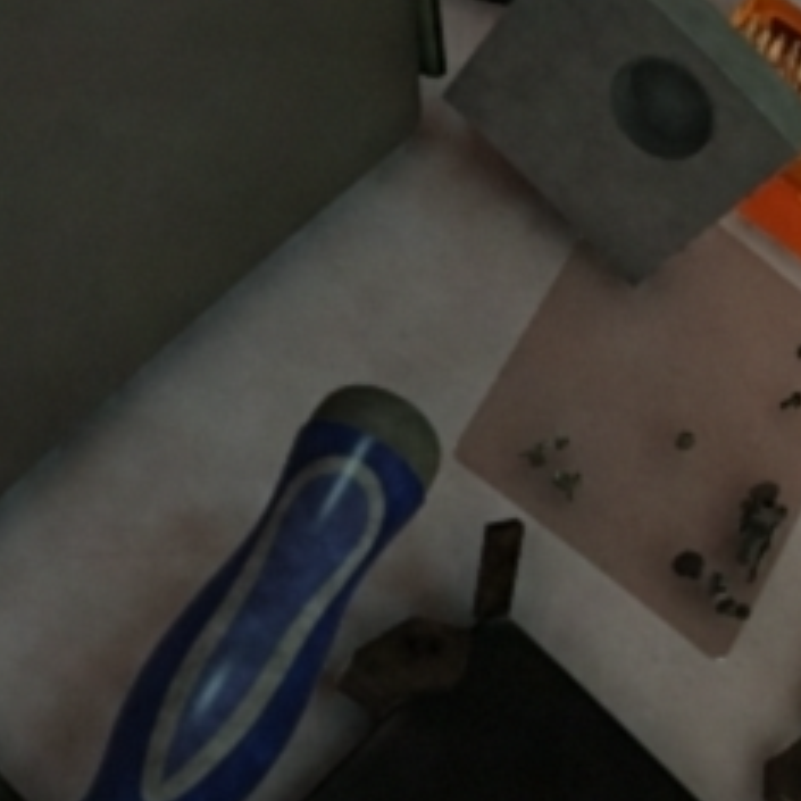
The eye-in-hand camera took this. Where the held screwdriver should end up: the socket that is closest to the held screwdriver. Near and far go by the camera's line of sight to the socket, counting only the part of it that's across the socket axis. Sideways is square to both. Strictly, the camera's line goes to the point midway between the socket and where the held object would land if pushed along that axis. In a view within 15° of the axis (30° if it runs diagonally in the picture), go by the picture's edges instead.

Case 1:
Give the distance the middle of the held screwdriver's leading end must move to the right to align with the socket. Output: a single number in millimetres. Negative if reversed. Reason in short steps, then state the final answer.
Leading end at [394, 411], socket at [660, 108]
Gap along the axis ≈ 122.9 mm
Pushed straight in, it lands at [679, 123]
Its miss has a component of 23.7 px to the right
Scale that way ≈ 4.27 px/mm
Offset = 23.7 / 4.27 = 5.6 mm
So: -5.6

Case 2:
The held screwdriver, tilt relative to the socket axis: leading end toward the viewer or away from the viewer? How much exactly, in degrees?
Toward, 6 deg

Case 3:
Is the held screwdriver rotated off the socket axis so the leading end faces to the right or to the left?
Left

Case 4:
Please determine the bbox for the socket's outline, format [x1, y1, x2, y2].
[609, 55, 713, 159]

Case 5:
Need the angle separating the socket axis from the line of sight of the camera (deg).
32 deg
